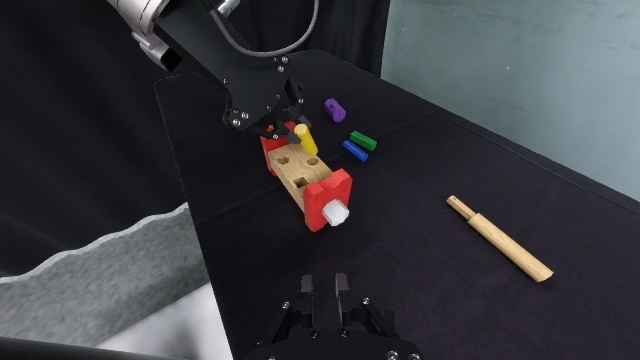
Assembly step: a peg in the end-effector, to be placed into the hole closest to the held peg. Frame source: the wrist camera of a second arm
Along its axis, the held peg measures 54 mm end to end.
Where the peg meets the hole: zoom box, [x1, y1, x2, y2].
[240, 80, 340, 180]
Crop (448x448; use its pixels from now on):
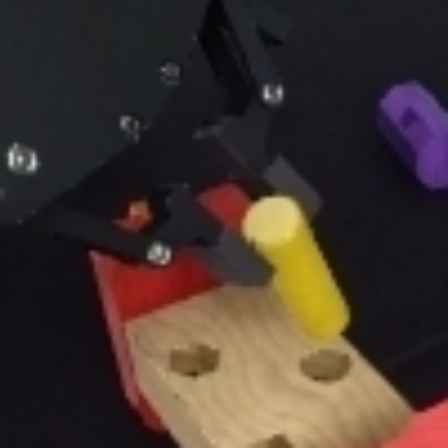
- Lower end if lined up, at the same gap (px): [324, 325]

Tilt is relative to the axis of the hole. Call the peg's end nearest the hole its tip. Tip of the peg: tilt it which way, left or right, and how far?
14° to the left
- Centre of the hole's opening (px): [325, 365]
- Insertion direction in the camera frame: [-0.01, 0.67, 0.75]
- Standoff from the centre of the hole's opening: 16.4 mm
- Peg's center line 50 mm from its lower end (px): [275, 228]
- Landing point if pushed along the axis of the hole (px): [325, 358]
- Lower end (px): [324, 319]

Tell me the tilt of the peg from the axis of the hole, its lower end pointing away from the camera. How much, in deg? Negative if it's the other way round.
21

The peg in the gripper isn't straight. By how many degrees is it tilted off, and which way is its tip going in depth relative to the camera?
21°, tip away from the camera
